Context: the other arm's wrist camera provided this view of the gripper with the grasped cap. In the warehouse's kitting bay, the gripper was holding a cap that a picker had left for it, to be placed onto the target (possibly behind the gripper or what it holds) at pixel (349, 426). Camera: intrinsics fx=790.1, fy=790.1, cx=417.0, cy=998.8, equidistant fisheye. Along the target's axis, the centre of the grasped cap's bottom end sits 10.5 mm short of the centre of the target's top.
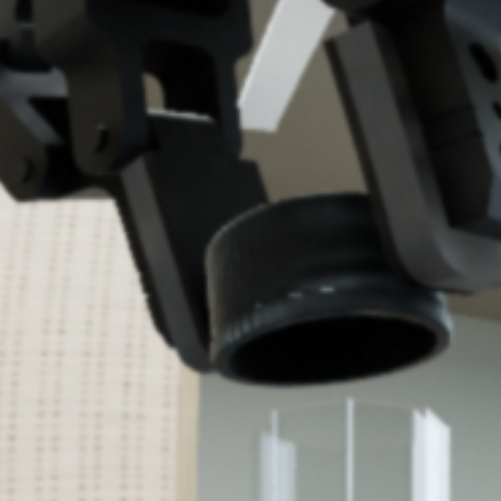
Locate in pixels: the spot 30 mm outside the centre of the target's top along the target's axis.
[353, 244]
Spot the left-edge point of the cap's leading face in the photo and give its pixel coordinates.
[213, 370]
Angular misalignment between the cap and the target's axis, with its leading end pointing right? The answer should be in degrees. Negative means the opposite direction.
7
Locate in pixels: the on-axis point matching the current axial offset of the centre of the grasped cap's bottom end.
[350, 358]
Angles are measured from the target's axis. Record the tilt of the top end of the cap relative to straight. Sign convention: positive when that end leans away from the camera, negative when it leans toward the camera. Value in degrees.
-3°
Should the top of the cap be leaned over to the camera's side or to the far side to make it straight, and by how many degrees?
To the far side, 3 degrees.
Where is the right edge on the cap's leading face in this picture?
[451, 343]
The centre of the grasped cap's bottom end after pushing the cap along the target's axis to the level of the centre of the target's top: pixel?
[331, 422]
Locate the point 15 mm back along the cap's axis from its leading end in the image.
[322, 260]
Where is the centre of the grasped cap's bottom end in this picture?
[332, 352]
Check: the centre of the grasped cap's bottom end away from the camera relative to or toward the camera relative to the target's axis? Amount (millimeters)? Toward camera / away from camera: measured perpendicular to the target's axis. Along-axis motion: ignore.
toward, 2.4 mm
